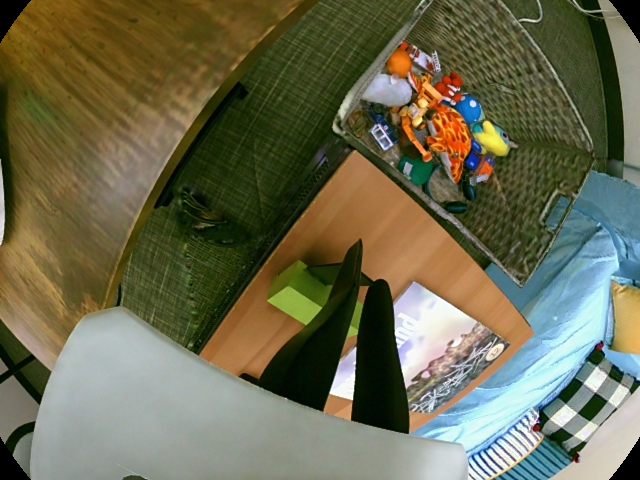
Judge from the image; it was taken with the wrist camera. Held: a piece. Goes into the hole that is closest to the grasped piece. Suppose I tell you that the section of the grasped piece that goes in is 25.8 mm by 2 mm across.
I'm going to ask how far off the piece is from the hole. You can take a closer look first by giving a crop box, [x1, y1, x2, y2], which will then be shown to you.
[280, 200, 390, 310]
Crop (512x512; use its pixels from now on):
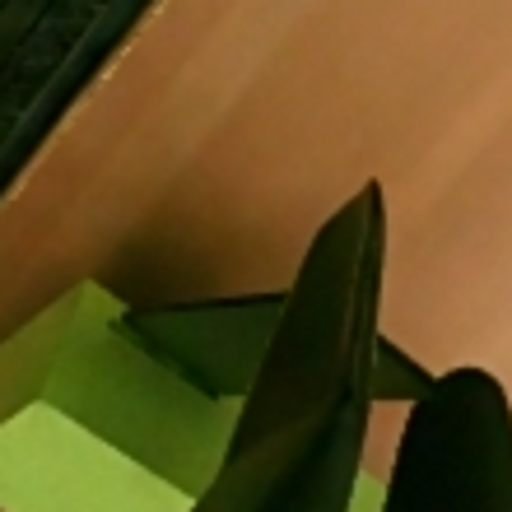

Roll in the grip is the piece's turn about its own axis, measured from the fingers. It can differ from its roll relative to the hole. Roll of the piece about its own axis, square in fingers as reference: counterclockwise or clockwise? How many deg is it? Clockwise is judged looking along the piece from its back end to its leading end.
0°

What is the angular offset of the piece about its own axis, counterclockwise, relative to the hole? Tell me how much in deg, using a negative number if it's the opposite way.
-1

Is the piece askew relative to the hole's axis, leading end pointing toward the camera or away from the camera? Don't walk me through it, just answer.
away

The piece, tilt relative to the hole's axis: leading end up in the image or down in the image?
up

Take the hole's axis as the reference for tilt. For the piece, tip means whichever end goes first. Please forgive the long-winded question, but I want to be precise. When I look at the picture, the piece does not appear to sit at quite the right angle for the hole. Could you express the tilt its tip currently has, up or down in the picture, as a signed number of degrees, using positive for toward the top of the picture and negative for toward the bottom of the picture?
+13°

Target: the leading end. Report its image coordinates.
[172, 354]

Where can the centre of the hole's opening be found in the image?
[165, 360]

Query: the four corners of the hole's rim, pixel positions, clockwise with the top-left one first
[111, 316], [220, 393], [217, 403], [107, 326]

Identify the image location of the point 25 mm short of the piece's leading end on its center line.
[237, 352]

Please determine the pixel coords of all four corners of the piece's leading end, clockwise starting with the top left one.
[121, 310], [226, 386], [221, 395], [115, 319]

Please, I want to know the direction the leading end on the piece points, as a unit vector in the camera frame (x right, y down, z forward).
[-0.44, 0.14, 0.89]

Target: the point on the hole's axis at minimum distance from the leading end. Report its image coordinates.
[171, 356]

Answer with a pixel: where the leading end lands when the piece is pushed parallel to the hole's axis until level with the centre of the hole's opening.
[165, 358]
